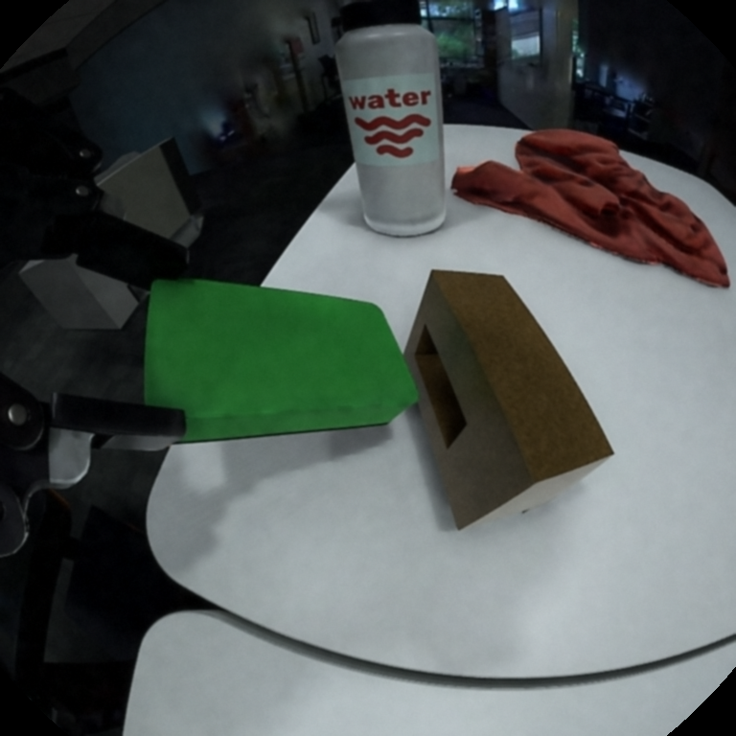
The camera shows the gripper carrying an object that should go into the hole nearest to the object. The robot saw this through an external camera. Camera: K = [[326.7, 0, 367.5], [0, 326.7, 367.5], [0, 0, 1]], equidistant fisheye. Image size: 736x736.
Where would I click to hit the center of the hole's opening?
(436, 383)
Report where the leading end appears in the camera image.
(387, 361)
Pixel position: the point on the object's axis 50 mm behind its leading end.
(288, 358)
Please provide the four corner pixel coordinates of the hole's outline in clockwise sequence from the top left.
(425, 322), (467, 424), (447, 450), (413, 354)
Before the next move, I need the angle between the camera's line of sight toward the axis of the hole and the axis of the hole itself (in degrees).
65°
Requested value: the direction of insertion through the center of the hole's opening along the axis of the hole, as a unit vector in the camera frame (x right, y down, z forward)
[0.97, -0.05, 0.24]
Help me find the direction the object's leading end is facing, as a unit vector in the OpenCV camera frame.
[0.79, 0.01, 0.61]
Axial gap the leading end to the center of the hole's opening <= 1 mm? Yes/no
no
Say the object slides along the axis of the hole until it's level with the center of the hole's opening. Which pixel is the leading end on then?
(423, 360)
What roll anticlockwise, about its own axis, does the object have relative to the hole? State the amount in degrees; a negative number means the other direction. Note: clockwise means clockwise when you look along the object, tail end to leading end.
-7
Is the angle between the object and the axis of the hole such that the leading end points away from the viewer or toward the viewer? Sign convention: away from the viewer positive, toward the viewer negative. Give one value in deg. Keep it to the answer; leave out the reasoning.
24
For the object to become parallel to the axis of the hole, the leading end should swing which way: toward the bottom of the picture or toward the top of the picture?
up
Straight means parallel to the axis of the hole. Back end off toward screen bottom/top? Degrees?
Toward screen top, 3°
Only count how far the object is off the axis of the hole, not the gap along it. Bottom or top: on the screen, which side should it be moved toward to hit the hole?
bottom
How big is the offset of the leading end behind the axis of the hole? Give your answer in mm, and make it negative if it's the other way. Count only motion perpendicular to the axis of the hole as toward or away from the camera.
13
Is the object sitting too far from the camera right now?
Yes
